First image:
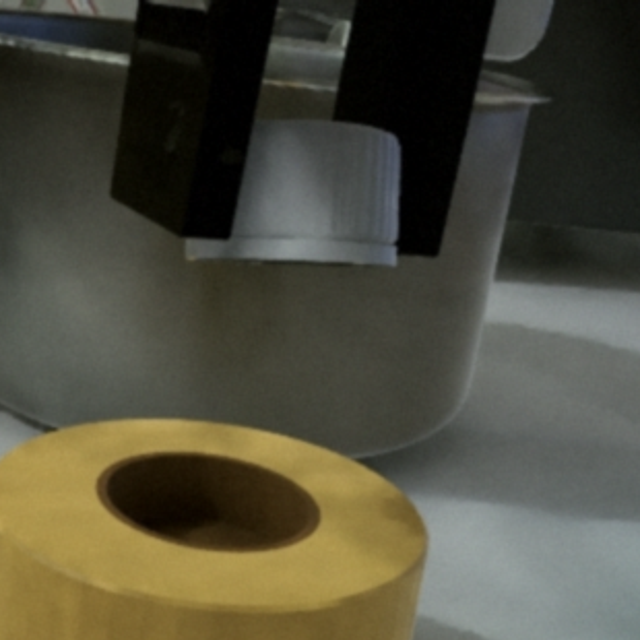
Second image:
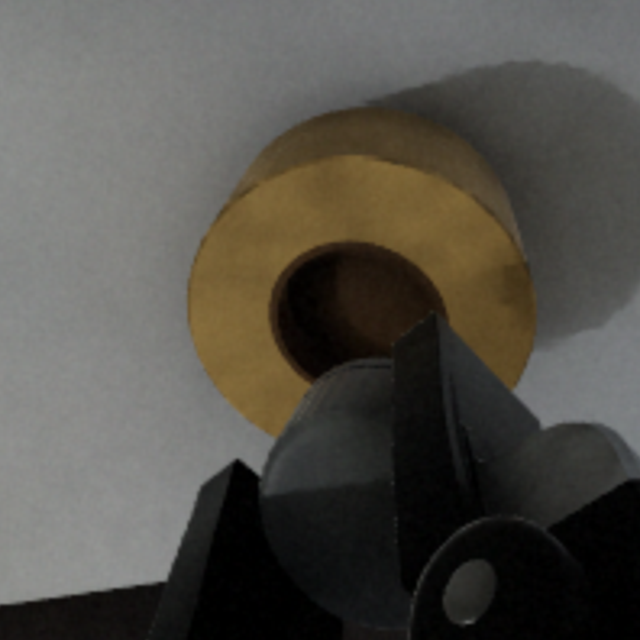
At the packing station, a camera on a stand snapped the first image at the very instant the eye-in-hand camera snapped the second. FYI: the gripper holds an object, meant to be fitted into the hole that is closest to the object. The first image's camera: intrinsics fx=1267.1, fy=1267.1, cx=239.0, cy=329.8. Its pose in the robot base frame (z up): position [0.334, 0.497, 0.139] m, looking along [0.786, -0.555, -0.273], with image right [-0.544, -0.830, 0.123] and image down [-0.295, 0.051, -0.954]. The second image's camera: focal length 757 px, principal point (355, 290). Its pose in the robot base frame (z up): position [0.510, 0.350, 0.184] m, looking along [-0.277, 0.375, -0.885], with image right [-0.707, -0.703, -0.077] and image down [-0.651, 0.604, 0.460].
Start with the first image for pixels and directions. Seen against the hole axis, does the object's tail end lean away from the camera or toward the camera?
away
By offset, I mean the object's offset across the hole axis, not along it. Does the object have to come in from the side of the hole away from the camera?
No
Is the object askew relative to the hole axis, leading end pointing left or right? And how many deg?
right, 5°
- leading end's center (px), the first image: (289, 262)
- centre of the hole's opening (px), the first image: (208, 497)
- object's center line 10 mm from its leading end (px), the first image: (292, 186)
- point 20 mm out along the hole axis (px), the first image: (225, 362)
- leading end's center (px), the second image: (390, 458)
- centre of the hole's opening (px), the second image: (358, 326)
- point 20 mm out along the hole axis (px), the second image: (349, 391)
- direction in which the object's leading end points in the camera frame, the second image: [0.20, -0.24, 0.95]
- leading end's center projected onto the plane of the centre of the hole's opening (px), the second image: (397, 328)
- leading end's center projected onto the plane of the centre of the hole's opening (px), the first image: (255, 507)
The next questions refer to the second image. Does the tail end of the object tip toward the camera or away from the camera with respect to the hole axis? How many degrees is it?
toward, 12°
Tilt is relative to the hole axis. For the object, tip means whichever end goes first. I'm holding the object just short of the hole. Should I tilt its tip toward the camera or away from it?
Toward the camera.
